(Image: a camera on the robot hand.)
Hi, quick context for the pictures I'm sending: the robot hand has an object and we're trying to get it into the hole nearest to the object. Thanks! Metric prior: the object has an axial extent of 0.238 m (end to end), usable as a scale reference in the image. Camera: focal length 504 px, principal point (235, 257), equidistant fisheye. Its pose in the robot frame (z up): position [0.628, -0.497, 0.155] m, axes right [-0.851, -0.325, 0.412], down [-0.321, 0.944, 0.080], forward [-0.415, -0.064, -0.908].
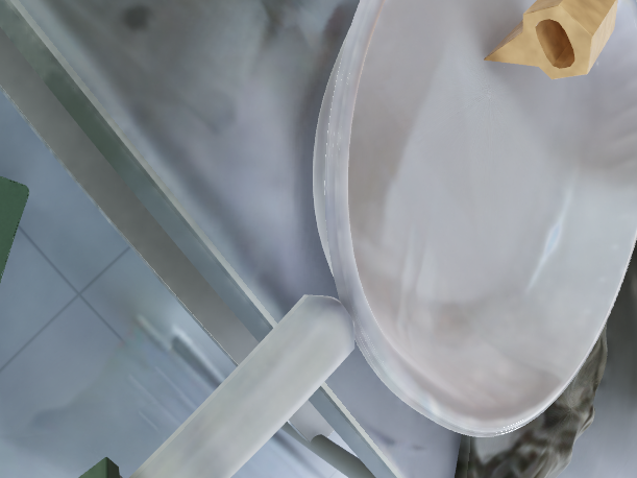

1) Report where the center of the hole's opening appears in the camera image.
(555, 44)
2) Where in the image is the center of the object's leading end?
(340, 310)
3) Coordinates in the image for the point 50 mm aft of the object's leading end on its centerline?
(215, 439)
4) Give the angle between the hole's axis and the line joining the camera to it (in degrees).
32°
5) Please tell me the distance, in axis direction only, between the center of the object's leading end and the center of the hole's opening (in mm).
173.9 mm
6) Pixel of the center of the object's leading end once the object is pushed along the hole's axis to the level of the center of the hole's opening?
(563, 45)
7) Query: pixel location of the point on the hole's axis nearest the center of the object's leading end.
(330, 304)
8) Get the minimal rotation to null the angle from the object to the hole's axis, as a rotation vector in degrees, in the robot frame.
[-1, 0, 0]
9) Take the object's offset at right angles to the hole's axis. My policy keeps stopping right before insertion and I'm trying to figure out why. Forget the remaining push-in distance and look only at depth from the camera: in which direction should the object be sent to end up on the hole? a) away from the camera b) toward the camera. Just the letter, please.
a
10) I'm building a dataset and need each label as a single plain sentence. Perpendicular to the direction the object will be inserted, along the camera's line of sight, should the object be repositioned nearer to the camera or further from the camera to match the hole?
It should be repositioned further from the camera.
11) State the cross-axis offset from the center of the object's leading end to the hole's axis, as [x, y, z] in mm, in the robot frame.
[1.4, -0.8, -3.7]
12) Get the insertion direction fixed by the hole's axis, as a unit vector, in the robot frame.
[-0.50, -0.86, 0.00]
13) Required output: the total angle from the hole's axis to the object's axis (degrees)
1°
